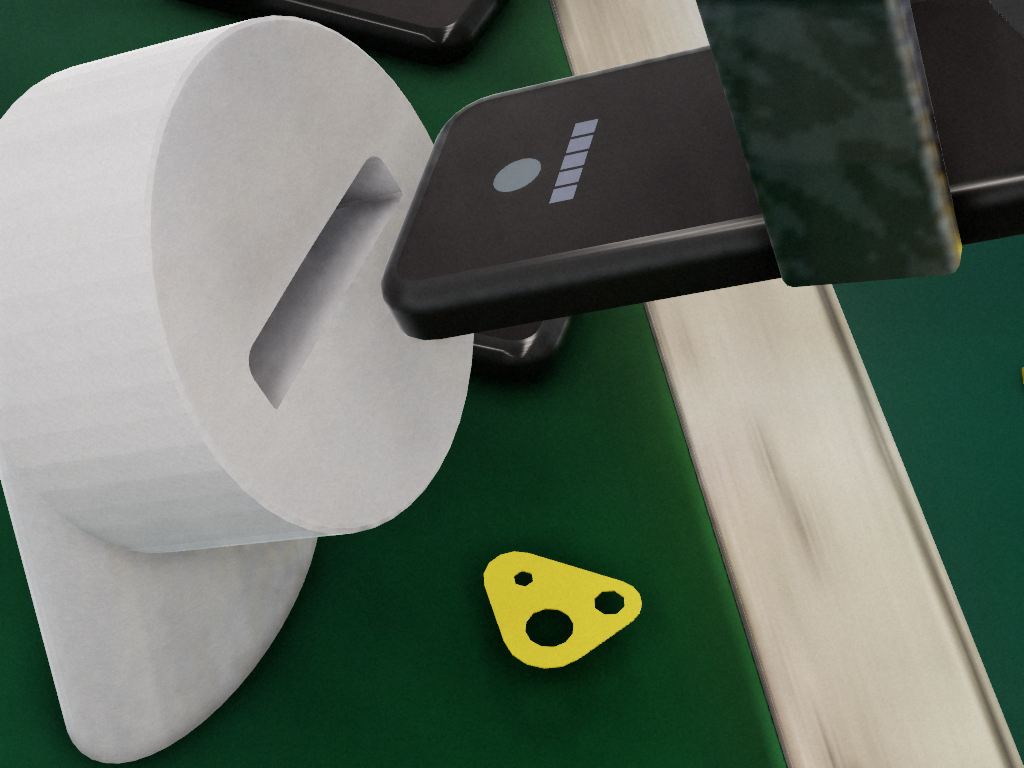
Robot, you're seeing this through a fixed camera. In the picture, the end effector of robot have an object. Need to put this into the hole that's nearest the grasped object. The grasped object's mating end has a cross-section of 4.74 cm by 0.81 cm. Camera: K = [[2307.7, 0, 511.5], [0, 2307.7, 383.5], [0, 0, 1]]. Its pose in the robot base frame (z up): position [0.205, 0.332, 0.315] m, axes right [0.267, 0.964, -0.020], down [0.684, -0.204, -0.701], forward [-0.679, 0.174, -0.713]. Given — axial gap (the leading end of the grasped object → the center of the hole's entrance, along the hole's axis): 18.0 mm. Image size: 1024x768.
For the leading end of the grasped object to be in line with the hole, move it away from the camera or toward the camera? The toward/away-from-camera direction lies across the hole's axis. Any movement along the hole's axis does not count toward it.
Away

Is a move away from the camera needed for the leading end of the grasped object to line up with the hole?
Yes

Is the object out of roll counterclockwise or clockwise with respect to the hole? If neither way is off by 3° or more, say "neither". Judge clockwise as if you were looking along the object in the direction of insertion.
neither

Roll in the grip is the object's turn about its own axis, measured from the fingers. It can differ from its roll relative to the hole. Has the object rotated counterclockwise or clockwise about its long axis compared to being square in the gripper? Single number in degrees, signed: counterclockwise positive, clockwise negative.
+1

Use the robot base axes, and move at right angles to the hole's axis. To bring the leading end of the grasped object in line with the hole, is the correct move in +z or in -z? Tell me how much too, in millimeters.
-z, 4.2 mm

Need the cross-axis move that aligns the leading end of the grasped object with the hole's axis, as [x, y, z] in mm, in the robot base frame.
[3.0, 0.5, -4.2]

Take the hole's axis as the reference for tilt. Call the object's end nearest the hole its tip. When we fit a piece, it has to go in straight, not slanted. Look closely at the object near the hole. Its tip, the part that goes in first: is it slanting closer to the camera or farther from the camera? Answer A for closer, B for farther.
A

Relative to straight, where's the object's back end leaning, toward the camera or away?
It's leaning away from the camera.

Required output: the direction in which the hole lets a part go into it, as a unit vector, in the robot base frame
[-0.51, -0.73, -0.46]

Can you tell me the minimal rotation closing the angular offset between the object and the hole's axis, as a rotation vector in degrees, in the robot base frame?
[5, 0, -6]

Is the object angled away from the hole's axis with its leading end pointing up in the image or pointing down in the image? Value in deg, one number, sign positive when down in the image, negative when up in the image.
+1

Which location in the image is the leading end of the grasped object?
[415, 220]

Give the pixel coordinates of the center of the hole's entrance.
[326, 273]

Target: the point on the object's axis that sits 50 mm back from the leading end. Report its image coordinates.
[743, 152]

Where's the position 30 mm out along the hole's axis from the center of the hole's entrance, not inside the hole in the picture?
[494, 242]

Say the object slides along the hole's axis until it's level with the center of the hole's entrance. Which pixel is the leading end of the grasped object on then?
[316, 239]
